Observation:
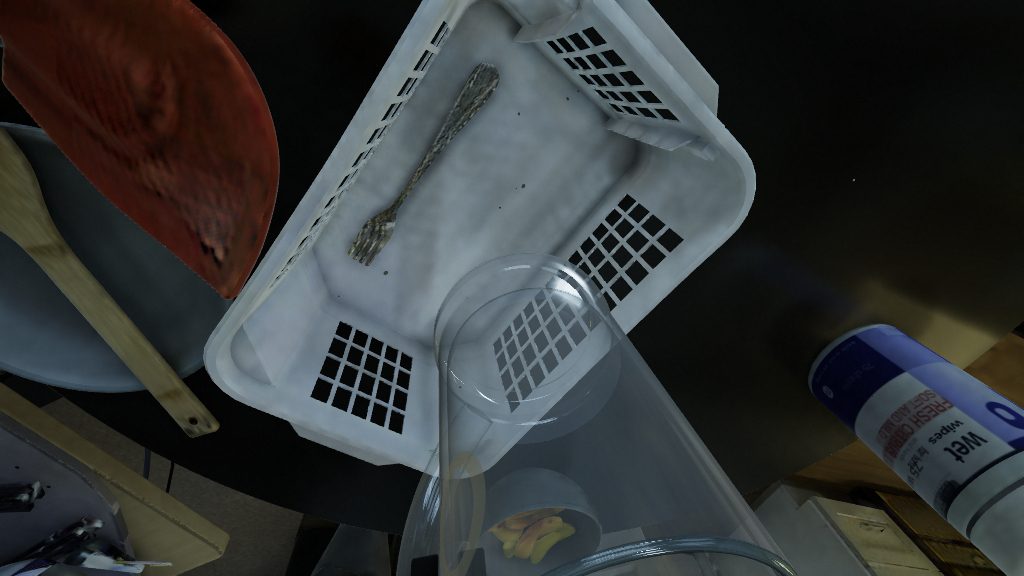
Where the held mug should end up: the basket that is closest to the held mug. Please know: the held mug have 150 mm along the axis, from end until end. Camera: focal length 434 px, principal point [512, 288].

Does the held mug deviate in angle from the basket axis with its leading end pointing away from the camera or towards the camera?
Away
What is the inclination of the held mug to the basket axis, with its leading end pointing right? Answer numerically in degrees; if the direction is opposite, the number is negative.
-1
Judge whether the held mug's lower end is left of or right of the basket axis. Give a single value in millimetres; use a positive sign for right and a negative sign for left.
17
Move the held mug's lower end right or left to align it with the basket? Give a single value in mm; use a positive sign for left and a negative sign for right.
17
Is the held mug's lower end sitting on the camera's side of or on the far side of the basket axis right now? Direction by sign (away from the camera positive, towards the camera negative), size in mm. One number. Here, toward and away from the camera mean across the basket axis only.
22
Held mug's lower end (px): [521, 332]
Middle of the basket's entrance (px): [479, 286]
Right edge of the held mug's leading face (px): [604, 312]
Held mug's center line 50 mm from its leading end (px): [541, 391]
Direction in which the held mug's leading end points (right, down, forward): [-0.15, -0.43, 0.89]
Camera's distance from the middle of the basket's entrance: 23.8 cm
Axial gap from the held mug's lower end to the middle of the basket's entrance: 18 mm
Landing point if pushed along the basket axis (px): [516, 313]
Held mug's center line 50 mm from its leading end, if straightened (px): [540, 398]
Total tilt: 4°
